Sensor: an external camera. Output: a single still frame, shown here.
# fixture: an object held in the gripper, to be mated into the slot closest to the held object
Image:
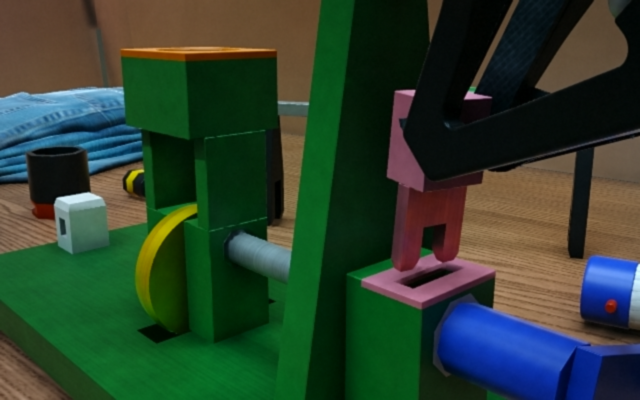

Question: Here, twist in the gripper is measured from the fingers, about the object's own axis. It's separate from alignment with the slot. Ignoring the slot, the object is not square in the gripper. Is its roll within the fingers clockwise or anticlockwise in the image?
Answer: Clockwise
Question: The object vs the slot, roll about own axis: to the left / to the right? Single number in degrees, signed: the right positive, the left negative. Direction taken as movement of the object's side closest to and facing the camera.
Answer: -10
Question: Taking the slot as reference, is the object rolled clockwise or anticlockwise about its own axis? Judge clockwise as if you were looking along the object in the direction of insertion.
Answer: clockwise
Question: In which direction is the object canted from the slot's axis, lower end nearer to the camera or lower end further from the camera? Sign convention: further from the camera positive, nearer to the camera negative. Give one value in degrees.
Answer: 3
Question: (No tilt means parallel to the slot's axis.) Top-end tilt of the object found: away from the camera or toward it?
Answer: The top end is tilted 3° toward the camera.
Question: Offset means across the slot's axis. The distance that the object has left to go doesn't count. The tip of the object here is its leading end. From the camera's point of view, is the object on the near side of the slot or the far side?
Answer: The near side.
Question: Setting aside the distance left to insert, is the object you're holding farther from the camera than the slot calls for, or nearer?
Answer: Nearer
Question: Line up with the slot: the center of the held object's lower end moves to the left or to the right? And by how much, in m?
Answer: 0.0016 m right
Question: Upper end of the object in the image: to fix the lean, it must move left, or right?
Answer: left
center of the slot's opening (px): (430, 274)
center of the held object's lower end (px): (424, 264)
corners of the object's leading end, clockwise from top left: (391, 268), (446, 256), (456, 261), (400, 273)
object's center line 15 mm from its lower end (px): (430, 210)
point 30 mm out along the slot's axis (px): (435, 163)
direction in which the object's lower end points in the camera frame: [-0.06, 0.95, 0.31]
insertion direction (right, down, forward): [0.00, 0.97, 0.26]
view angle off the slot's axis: 69°
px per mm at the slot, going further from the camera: 1.3
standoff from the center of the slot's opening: 0.0032 m
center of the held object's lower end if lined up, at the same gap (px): (430, 263)
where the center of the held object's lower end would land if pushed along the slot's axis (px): (424, 276)
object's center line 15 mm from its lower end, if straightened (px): (426, 209)
